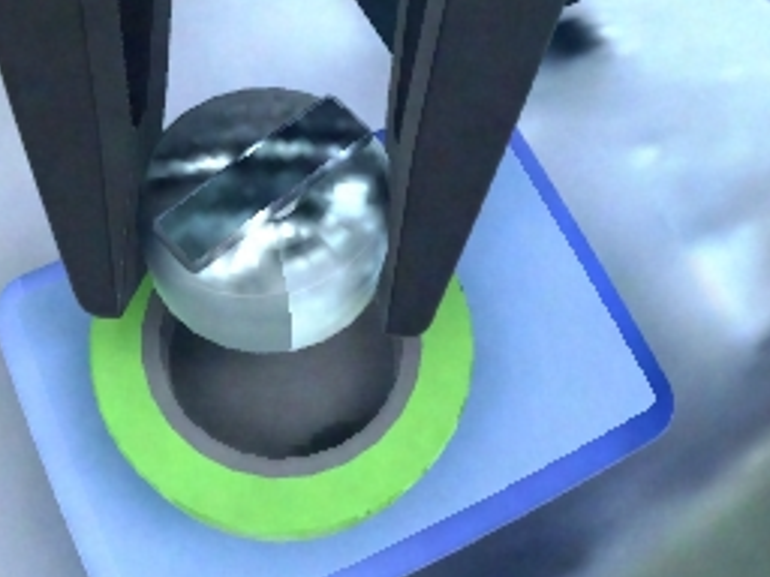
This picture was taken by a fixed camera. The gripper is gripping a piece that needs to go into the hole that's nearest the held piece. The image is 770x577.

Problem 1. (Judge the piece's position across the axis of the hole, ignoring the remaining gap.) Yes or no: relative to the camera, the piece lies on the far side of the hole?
Yes
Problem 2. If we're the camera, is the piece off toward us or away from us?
away from us
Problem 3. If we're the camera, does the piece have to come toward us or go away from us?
toward us
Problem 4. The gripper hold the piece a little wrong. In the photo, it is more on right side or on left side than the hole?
Left side
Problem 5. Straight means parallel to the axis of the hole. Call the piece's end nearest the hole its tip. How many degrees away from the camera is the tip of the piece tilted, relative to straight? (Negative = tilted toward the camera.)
-3°
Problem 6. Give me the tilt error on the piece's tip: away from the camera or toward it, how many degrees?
Toward the camera, 3°
